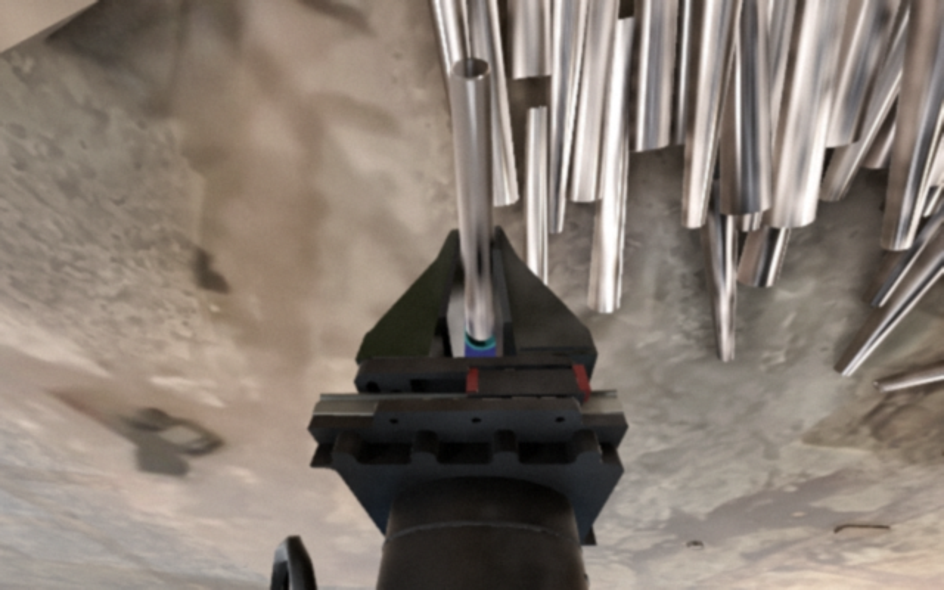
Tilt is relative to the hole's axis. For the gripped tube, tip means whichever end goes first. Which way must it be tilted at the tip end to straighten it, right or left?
right
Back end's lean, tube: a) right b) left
a
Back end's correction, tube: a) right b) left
b
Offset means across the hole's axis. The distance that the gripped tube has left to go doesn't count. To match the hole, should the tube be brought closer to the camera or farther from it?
Closer
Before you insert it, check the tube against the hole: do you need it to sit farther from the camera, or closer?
Closer
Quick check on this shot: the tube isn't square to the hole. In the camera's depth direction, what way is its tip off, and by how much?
Away from the camera, 7°
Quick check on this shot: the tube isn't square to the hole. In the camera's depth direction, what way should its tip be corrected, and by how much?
Toward the camera, 7°
